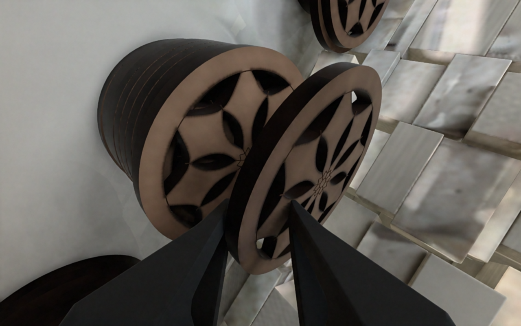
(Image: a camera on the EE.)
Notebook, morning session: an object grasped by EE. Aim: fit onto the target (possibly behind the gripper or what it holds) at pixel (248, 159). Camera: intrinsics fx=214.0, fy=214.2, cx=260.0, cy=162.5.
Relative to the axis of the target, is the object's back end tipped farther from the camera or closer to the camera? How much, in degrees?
Farther, 1°
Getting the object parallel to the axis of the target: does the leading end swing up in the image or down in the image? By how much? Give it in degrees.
Down, 1°
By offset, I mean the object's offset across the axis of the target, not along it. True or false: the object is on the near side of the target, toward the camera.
False
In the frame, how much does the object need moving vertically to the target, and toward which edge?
12 mm, toward the bottom edge
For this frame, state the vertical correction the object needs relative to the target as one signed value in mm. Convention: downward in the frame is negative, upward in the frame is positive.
-12 mm
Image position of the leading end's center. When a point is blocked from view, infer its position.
x=309, y=175
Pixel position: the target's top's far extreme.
x=288, y=181
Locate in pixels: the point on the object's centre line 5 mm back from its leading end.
x=316, y=179
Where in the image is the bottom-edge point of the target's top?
x=197, y=245
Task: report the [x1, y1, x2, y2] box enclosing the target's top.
[139, 45, 309, 244]
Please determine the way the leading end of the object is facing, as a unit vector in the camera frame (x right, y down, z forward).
[-0.69, -0.45, 0.56]
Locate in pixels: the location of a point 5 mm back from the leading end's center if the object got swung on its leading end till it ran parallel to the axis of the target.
x=316, y=179
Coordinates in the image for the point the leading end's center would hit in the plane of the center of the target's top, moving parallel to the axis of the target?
x=270, y=153
